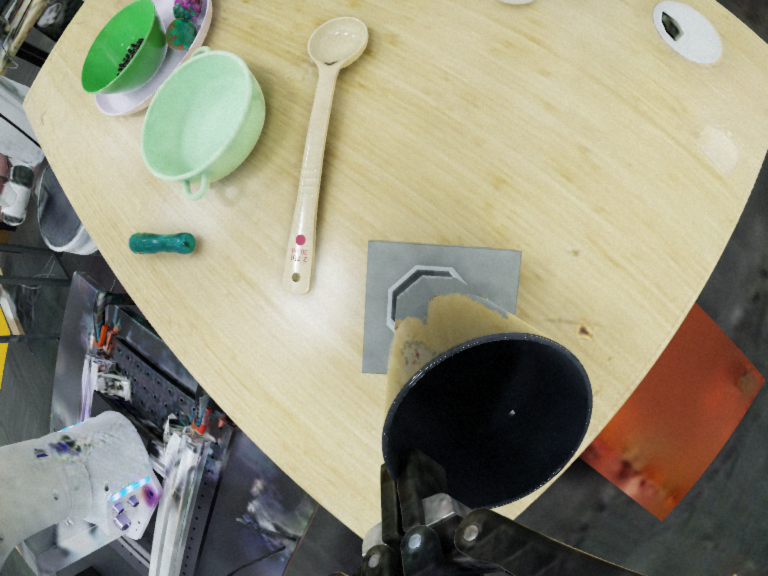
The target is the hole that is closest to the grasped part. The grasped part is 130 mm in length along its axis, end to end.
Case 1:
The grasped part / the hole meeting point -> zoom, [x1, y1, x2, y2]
[290, 200, 580, 490]
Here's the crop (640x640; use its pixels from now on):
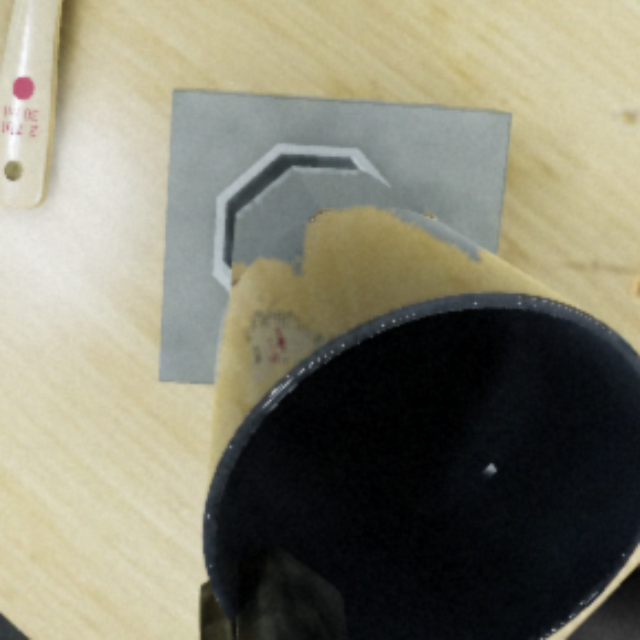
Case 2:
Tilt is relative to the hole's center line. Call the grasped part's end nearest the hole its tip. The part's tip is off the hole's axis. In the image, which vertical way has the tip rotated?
Up
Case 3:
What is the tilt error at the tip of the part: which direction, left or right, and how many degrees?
Left, 3°
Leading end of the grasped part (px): (318, 250)
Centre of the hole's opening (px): (311, 241)
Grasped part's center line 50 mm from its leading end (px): (354, 319)
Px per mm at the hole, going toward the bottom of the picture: 3.2
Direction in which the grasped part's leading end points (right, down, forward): [-0.05, -0.27, 0.96]
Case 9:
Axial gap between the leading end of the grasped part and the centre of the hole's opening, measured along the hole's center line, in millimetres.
Unclear from nearly end-on: about 0 to 27 mm. A look from the side would settle it.
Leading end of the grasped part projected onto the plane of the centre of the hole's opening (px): (313, 240)
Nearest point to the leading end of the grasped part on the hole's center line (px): (316, 251)
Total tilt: 7°
